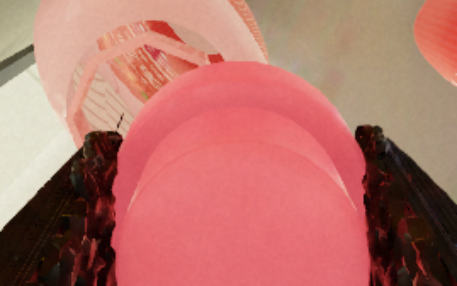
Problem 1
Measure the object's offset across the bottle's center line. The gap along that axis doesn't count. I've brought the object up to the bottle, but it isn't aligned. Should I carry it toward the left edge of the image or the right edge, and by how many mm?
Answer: The left edge, 16.6 mm

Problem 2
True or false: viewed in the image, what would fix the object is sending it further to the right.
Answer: False
